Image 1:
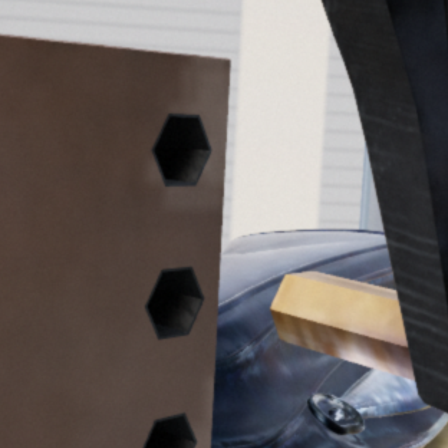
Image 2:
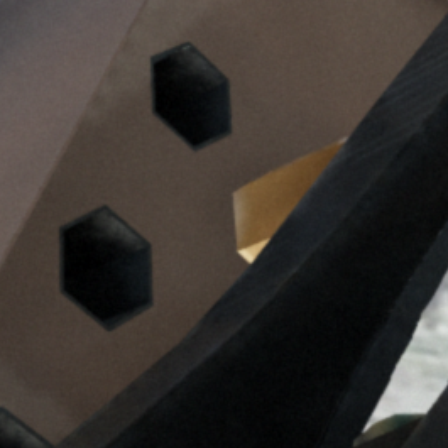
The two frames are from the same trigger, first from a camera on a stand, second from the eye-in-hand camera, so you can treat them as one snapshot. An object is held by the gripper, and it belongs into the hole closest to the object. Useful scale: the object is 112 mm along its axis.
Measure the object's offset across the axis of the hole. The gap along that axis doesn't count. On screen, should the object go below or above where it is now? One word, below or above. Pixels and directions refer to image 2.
above
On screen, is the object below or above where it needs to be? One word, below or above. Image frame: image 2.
below
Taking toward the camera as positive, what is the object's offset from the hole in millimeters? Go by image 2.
3.0 mm
